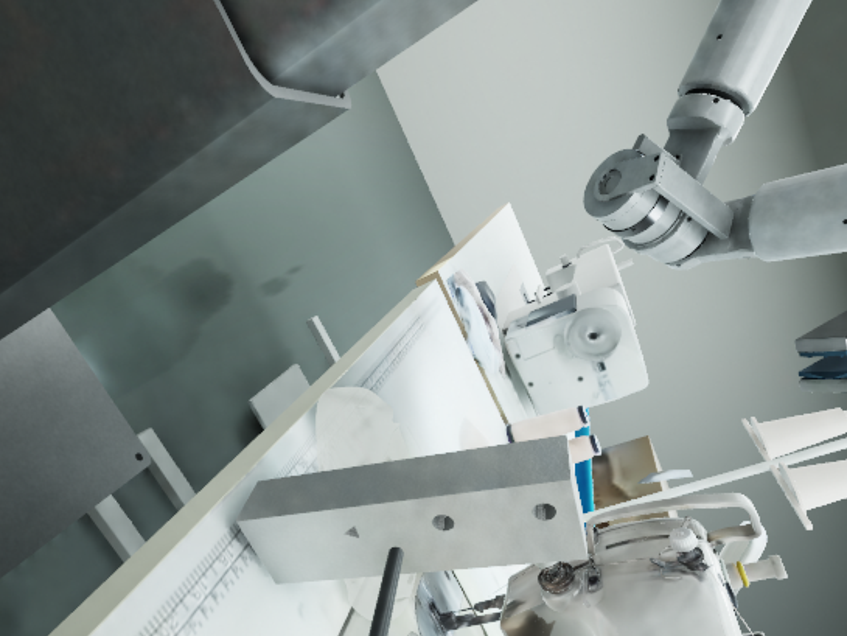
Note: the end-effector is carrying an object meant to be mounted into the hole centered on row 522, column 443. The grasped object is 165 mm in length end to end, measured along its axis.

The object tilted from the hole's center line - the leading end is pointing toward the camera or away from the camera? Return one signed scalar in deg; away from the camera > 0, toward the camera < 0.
13
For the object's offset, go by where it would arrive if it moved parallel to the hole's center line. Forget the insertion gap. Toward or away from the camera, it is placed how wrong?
Too far away from the camera
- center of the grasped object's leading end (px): (396, 553)
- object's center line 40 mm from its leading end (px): (383, 612)
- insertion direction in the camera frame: [0.18, -0.57, 0.80]
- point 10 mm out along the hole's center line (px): (440, 538)
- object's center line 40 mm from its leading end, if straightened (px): (378, 628)
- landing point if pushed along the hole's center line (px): (404, 518)
